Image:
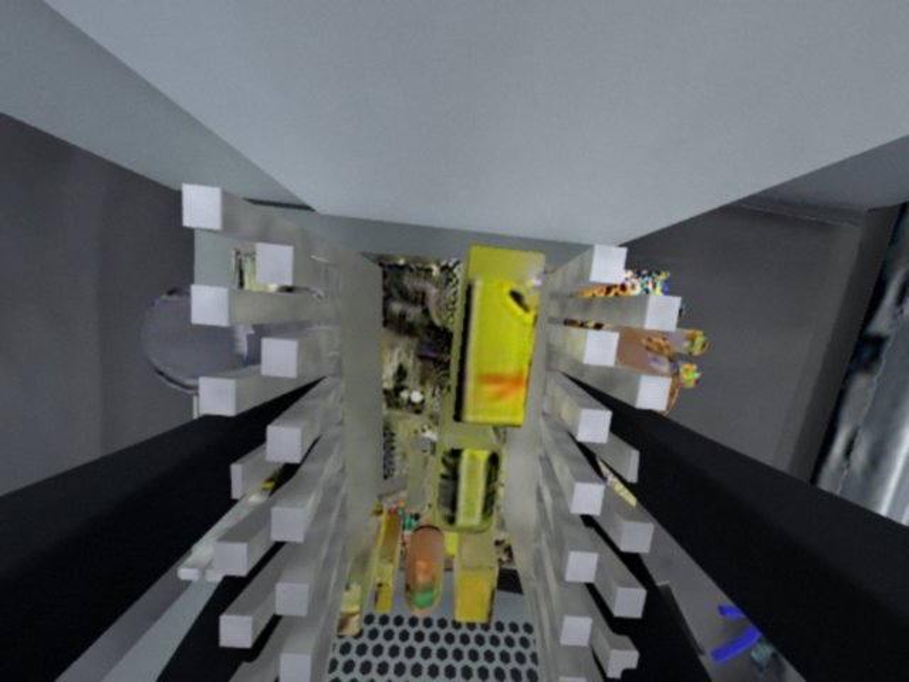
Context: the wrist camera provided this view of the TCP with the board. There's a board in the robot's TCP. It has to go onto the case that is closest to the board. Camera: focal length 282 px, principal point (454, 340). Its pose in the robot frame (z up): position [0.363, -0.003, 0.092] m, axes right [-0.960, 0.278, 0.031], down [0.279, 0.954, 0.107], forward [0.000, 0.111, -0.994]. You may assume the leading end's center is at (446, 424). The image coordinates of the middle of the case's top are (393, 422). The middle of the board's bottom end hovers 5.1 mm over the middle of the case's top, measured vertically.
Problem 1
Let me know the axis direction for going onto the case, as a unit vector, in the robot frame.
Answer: [0.00, 0.00, -1.00]

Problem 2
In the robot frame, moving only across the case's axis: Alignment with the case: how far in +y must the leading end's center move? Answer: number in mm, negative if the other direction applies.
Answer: -4.3

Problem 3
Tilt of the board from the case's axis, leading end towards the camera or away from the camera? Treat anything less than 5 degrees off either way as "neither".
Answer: neither

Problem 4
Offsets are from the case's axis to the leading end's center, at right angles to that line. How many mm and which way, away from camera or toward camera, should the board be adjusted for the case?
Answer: 5.3 mm away from the camera.

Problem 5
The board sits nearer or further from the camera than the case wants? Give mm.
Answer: Nearer, 5.3 mm.

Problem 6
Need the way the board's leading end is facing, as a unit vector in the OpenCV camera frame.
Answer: [-0.02, -0.12, 0.99]

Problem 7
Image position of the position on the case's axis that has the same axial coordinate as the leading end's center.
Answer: (391, 427)

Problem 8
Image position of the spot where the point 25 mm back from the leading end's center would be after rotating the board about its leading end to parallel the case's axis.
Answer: (446, 463)

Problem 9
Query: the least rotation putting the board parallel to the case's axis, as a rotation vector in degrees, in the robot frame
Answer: [1, -1, 0]

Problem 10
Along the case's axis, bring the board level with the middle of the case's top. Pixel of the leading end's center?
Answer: (446, 418)

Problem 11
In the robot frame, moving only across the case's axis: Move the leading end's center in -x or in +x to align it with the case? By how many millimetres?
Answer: 18.4 mm +x

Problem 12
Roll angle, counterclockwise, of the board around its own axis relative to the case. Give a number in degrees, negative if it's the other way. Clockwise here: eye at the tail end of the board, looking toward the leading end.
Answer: 2.6

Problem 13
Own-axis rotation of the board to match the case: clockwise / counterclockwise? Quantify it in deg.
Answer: 2.6 degrees clockwise

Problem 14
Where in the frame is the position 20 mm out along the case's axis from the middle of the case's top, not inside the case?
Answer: (381, 449)

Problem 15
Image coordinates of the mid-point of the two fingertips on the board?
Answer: (446, 381)

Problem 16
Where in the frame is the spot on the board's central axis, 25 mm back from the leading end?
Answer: (445, 464)
